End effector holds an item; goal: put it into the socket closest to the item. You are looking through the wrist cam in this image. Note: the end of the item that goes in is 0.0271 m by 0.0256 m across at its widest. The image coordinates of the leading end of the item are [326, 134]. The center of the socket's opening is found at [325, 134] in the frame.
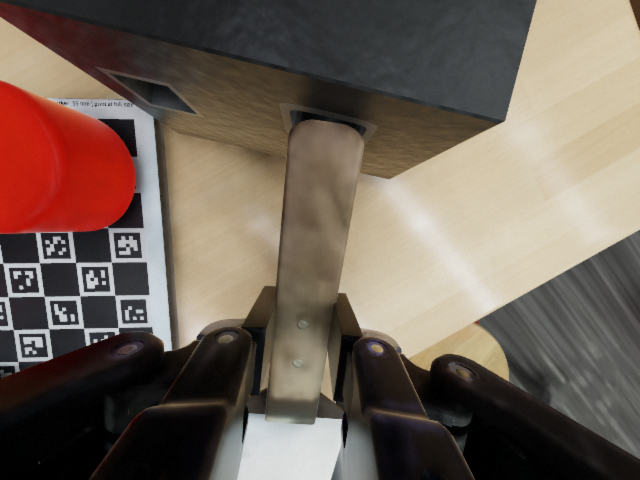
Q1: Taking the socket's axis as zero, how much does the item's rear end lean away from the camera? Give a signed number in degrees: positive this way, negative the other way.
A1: 0
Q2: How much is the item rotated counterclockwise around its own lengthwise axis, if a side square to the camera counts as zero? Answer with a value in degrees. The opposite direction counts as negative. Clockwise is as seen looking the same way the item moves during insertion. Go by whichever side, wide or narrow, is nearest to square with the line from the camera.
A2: -2
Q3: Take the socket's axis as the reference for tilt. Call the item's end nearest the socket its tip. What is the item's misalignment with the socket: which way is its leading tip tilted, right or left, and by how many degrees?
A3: Left, 4 degrees
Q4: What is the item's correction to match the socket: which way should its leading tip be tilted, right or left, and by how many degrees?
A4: Right, 4 degrees
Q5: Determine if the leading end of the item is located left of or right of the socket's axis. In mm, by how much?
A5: 0 mm
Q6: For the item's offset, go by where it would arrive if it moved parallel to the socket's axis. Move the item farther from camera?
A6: Yes
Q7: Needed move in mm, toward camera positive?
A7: -4 mm
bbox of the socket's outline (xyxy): [290, 110, 365, 150]
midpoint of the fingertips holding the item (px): [303, 309]
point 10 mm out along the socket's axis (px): [321, 159]
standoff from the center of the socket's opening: 1 mm
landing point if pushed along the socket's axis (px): [327, 130]
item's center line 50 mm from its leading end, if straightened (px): [301, 261]
